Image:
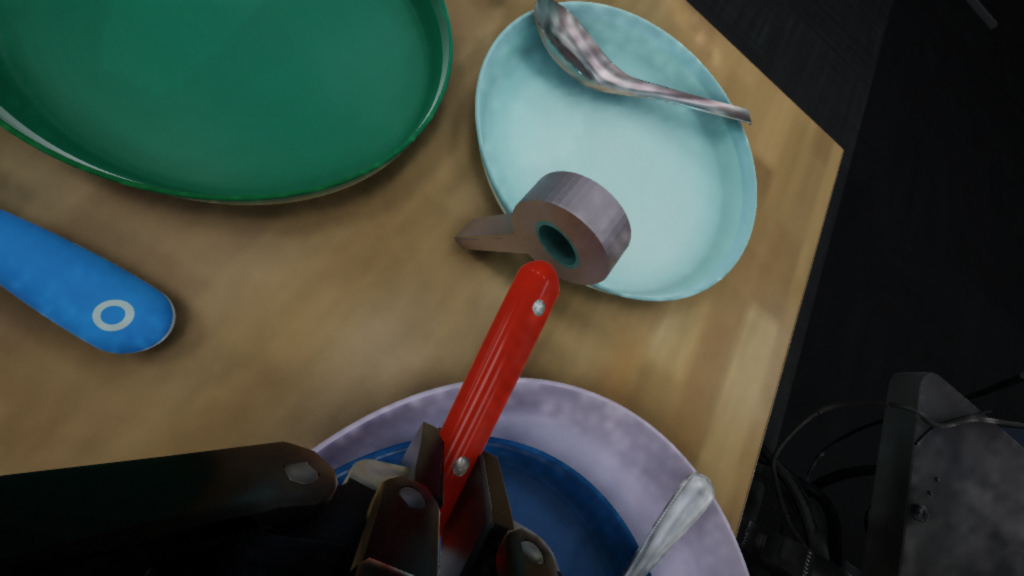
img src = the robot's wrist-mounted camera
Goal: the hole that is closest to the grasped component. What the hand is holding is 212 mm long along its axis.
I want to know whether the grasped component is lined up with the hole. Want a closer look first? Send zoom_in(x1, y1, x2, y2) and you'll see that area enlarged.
zoom_in(370, 200, 630, 460)
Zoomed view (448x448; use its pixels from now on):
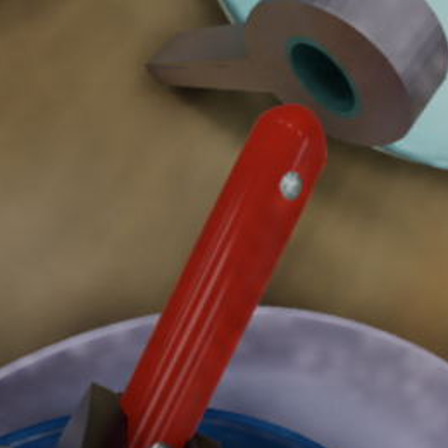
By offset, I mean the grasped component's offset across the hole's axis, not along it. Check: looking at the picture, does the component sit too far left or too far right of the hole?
Too far right
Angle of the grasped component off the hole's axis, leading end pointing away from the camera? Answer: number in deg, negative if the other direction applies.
-5.8
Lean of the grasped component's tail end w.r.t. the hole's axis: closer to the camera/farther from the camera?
farther
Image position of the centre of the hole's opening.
(322, 78)
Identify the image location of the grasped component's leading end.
(307, 109)
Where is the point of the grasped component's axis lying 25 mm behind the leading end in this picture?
(251, 220)
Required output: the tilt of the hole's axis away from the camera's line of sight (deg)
58.5
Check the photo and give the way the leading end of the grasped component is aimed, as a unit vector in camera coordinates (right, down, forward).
[0.45, -0.85, 0.28]
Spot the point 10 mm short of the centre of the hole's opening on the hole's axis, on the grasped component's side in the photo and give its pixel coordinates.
(295, 113)
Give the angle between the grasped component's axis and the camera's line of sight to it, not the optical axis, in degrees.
67.8
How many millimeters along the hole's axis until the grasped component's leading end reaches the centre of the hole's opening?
7.9 mm
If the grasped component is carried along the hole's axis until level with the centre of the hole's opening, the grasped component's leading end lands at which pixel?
(329, 82)
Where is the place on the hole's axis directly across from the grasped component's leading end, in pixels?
(301, 105)
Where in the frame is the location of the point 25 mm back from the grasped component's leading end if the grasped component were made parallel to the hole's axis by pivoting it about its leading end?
(232, 203)
